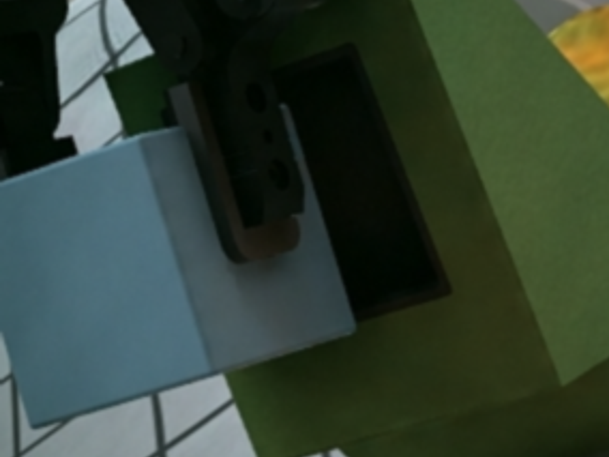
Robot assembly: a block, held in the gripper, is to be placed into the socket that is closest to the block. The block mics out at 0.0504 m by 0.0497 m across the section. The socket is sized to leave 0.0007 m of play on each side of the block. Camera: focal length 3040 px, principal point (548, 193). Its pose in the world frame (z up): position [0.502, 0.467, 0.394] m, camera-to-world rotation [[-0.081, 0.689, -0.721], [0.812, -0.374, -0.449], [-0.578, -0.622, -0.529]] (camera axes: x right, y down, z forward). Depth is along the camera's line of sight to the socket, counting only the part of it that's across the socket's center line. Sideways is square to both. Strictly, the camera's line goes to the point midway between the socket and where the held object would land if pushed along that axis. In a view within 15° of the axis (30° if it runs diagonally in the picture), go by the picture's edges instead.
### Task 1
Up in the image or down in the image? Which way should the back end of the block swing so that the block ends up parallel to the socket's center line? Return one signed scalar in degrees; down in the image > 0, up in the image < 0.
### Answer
7.1

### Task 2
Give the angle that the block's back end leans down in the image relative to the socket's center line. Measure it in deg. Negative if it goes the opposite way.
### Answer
-7.1

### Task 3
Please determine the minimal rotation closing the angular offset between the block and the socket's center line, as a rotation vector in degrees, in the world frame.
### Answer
[3, 7, -3]

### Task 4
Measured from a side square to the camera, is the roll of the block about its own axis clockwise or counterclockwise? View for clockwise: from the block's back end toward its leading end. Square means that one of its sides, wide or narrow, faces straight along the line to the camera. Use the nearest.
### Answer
Counterclockwise

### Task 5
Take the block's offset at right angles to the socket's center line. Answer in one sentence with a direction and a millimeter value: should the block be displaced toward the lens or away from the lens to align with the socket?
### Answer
It should be displaced 18.5 mm toward the lens.

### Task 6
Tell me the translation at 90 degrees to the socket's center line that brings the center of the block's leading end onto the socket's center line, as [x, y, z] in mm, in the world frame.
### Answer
[1.0, 18.3, 3.4]

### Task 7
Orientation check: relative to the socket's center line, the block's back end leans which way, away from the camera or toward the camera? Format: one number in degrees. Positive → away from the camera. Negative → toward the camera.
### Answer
-3.8

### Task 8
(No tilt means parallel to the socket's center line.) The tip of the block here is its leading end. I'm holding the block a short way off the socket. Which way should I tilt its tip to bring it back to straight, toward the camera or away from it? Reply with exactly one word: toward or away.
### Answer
toward

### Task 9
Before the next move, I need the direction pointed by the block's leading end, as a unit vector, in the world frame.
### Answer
[-0.75, 0.08, -0.66]
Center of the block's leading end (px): (234, 245)
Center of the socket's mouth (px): (302, 200)
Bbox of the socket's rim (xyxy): [170, 51, 440, 341]
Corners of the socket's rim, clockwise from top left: (170, 118), (348, 51), (440, 285), (260, 341)
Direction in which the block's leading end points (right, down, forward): [0.51, -0.14, 0.85]
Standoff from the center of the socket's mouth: 4.6 mm
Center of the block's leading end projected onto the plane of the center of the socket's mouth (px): (247, 239)
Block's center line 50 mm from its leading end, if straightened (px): (85, 317)
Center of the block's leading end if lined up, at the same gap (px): (290, 206)
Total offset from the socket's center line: 18.6 mm
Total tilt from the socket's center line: 8.1°
